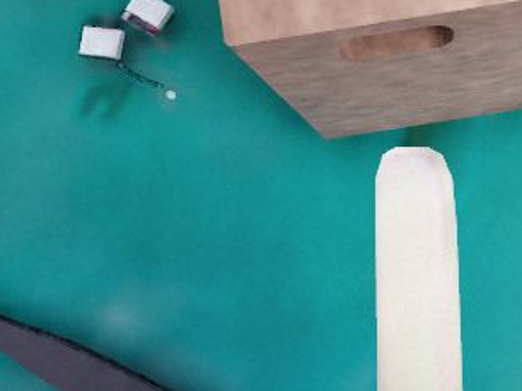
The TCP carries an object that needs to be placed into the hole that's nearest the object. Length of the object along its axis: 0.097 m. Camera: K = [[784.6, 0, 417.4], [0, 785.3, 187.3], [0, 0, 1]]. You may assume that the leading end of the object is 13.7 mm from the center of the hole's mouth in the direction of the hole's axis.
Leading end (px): [412, 147]
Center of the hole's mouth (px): [396, 43]
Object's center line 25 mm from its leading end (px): [415, 343]
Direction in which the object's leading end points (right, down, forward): [-0.02, -1.00, 0.07]
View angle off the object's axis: 83°
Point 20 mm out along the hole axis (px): [419, 195]
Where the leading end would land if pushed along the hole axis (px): [396, 44]
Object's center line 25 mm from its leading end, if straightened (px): [442, 341]

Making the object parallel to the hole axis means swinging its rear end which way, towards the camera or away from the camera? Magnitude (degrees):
Towards, 1°

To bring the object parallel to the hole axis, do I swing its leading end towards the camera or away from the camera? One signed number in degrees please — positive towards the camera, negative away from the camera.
-1

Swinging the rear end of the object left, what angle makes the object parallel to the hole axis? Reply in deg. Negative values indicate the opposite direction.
-8

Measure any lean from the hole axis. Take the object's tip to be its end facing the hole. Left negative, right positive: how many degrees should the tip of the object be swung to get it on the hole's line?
-8°
